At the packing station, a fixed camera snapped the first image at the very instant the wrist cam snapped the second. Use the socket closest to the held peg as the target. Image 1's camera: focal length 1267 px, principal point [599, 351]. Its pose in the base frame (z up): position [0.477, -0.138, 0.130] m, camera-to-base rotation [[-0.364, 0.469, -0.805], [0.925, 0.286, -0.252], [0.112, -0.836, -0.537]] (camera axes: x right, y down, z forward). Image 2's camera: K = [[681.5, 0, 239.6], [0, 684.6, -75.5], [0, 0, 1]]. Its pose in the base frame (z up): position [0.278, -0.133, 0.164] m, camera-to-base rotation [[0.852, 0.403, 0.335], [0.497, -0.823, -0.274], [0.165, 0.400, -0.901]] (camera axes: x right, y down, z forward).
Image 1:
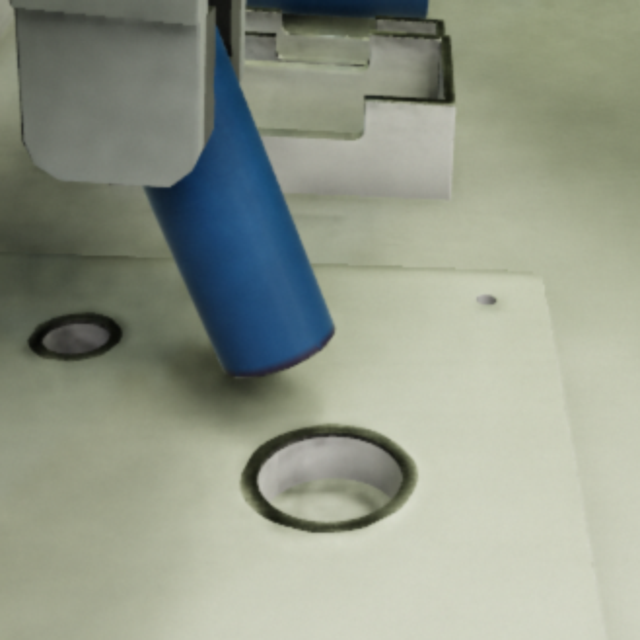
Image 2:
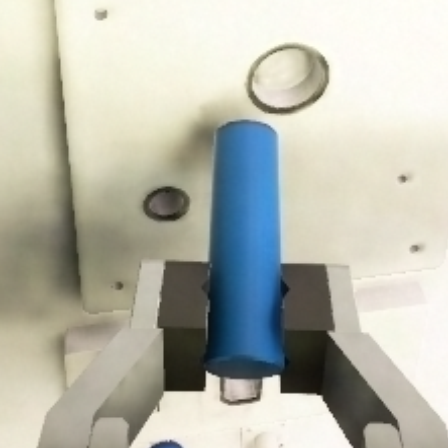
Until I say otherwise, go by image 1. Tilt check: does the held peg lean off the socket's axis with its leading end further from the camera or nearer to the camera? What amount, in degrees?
11° nearer

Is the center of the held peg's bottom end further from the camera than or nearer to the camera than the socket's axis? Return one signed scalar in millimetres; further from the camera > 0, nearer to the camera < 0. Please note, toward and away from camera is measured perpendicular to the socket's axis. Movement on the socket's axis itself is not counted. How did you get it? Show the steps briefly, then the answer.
Image 1: leading end at [280, 350], socket at [330, 475]
Image 2: leading end at [246, 135], socket at [287, 79]
Let g be the gap along the axis, d the offset away from image 1's camera, and s the offset to the right in image 1
s ≈ -6.2 mm
In image 1 it looks 16.6 mm out along the axis: 0.78 g + 0.63 d + 0.01 s = 16.6
In image 2 it looks -14.3 mm across the axis (right is positive): -0.96 d + 0.27 s = -14.3
Solving: g = 10.7 mm, d = 13.2 mm
So: 13.2

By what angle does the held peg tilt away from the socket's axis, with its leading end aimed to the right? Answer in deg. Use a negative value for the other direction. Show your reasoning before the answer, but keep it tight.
Leading end at [280, 350]
20 mm back along its center line: [223, 213]
If it were straight, that would be at [276, 216]
The difference has a component of 55.1 px to the left
At about 8.22 px/mm, that's 55.1 / 8.22 = 6.7 mm
Its tail end leans asin(6.7 / 20) = 20° that way, so its leading end points to the right
So: 20
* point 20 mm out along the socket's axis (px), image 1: [330, 346]
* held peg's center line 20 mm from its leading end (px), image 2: [245, 217]
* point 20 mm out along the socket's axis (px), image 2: [307, 132]
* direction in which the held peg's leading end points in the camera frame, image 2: [0.02, -0.69, 0.72]
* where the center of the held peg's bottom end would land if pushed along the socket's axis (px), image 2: [238, 106]
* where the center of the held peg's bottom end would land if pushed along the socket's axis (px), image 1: [282, 417]
